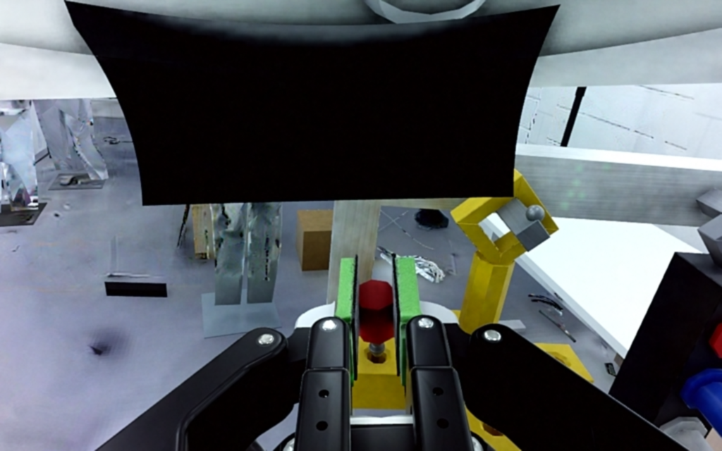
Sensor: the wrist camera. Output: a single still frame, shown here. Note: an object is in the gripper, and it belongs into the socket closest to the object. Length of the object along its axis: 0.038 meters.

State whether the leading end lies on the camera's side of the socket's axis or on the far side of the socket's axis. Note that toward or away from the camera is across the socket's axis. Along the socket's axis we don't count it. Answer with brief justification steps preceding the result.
Leading end at (377, 353), socket at (377, 354)
Gap along the axis ≈ 2.0 mm
Pushed straight in, it lands at (376, 357)
Its miss has a component of 3.2 px towards the camera
Scale that way ≈ 1.54 px/mm
Offset = 3.2 / 1.54 = 2.1 mm
So: camera's side

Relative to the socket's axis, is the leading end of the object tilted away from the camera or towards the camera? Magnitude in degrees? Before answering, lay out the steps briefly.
Leading end at (377, 353)
30 mm back along its center line: (375, 307)
If it were straight, that would be at (385, 297)
The difference has a component of 9.6 px towards the camera
At about 1.42 px/mm, that's 9.6 / 1.42 = 6.8 mm
Its tail end leans asin(6.8 / 30) = 13° that way, so its leading end points away from the camera
So: away, 13°

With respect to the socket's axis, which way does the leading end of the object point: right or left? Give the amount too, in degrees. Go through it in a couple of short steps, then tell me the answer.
Leading end at (377, 353)
30 mm back along its center line: (375, 307)
If it were straight, that would be at (385, 297)
The difference has a component of 8.3 px left
At about 2.47 px/mm, that's 8.3 / 2.47 = 3.4 mm
Its tail end leans asin(3.4 / 30) = 7° that way, so its leading end points right
So: right, 7°

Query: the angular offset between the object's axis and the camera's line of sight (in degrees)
36°

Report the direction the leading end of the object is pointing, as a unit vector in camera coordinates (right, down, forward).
[0.05, 0.79, 0.61]

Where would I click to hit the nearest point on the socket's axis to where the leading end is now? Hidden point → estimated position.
(378, 350)
